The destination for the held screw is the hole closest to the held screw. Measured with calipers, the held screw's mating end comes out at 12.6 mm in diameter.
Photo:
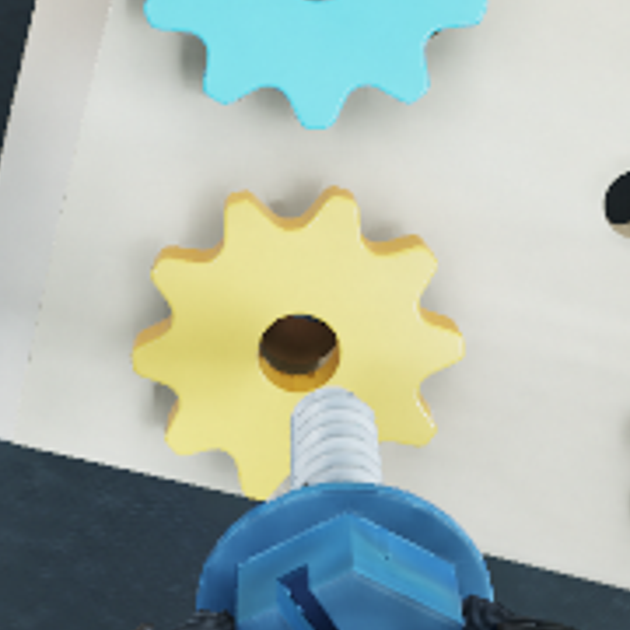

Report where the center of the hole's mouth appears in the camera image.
(299, 353)
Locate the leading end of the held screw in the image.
(328, 419)
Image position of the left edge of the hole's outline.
(257, 359)
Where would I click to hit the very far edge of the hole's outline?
(304, 392)
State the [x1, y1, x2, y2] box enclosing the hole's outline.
[257, 313, 340, 393]
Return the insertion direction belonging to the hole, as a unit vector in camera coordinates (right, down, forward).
[-0.05, -0.48, 0.87]
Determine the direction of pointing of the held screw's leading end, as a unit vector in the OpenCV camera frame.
[-0.02, -0.59, 0.81]
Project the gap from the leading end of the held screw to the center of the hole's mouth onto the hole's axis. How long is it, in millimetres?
23.3 mm
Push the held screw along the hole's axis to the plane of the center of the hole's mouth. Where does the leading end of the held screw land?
(319, 369)
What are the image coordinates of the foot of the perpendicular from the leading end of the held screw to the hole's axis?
(305, 402)
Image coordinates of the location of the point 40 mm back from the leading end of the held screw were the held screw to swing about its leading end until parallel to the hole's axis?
(347, 538)
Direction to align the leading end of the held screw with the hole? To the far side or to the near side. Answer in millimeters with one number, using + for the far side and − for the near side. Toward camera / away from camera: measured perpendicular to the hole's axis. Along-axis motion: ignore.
-3.1
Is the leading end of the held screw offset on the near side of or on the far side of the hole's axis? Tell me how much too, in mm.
far side, 3.1 mm
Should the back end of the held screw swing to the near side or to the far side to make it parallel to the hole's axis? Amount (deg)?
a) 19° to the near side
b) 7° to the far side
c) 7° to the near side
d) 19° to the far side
c
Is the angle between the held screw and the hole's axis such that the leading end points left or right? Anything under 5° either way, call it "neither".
neither
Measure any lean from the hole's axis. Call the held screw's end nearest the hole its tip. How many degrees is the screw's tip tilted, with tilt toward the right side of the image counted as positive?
3°
